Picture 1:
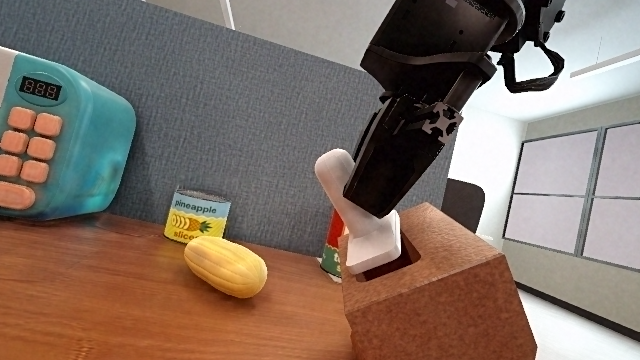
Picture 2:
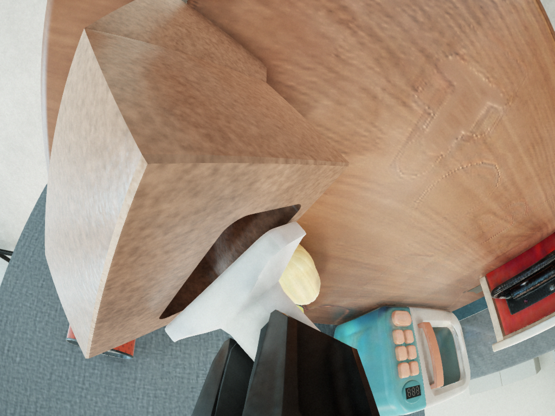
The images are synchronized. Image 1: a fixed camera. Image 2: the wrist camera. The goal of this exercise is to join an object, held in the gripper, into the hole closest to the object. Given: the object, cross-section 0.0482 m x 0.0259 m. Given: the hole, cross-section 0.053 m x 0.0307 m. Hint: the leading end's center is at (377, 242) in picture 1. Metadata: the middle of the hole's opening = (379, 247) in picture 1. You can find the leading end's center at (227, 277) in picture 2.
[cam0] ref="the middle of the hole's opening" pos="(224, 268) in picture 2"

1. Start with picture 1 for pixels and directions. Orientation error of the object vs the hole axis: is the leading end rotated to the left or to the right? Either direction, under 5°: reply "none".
right
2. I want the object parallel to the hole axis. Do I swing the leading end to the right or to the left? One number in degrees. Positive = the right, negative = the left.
-6.8
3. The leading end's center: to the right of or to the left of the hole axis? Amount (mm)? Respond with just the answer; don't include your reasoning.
0 mm
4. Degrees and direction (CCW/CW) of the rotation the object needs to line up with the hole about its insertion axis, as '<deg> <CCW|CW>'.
14.2 CCW
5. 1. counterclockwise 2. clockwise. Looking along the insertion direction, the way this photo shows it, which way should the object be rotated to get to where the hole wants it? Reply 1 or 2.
1
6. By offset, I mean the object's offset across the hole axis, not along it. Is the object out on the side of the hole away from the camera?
Yes
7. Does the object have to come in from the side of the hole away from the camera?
Yes
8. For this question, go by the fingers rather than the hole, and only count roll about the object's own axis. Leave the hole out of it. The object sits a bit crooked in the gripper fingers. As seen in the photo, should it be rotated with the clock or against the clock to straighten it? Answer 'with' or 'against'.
against
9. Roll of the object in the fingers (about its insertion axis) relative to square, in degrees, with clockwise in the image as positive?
15.8°
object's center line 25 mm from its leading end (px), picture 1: (354, 202)
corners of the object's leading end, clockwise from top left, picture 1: (361, 232), (399, 215), (402, 258), (349, 277)
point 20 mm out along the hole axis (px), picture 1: (364, 213)
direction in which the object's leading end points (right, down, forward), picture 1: [0.50, 0.86, 0.11]
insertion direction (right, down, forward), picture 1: [0.40, 0.91, 0.14]
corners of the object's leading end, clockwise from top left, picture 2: (158, 332), (268, 228), (298, 218), (204, 305)
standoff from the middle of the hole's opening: 3 mm
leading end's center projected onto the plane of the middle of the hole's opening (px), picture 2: (222, 270)
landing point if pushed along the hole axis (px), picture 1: (379, 247)
